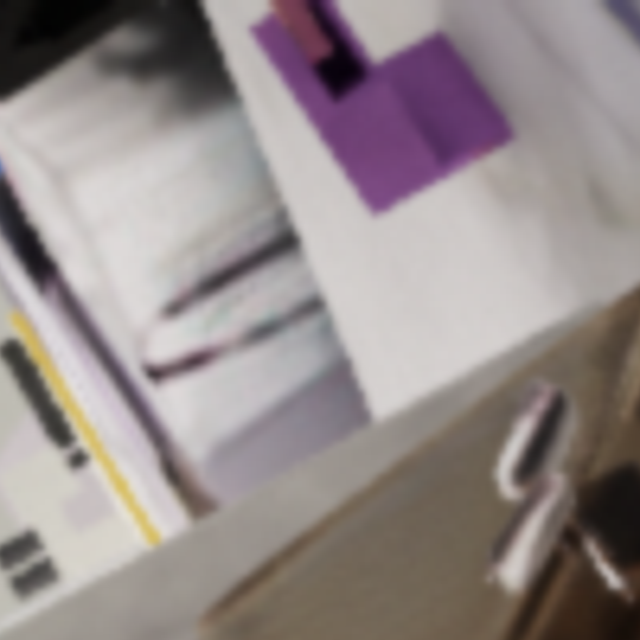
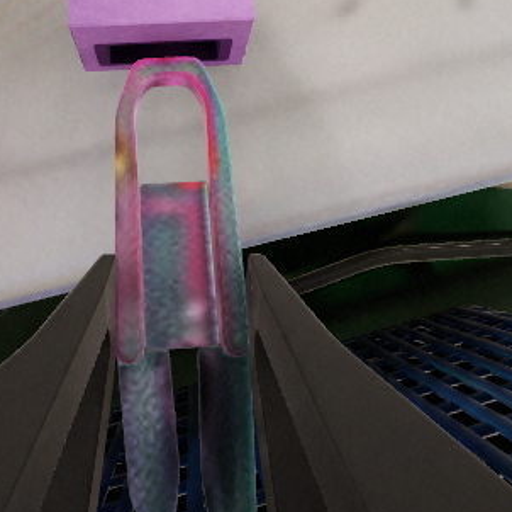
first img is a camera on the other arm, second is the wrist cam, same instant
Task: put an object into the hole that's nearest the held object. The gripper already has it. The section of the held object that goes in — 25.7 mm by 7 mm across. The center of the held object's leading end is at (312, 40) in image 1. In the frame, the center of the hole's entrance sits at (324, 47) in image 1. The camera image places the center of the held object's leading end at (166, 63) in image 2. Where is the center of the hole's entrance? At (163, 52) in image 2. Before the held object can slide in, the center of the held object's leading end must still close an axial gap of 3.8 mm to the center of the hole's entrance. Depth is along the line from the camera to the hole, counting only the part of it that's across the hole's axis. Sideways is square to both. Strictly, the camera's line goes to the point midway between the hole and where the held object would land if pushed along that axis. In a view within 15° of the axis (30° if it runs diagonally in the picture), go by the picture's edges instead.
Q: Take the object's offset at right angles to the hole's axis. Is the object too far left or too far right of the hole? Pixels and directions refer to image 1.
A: left
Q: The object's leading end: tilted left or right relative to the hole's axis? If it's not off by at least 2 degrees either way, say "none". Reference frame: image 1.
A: none
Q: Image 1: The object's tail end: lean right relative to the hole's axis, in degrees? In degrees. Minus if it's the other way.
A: 0
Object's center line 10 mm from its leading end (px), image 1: (295, 15)
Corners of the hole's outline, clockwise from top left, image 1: (286, 24), (315, 1), (362, 71), (333, 94)
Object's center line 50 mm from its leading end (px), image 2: (179, 269)
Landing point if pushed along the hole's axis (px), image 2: (166, 49)
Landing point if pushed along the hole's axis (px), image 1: (318, 50)
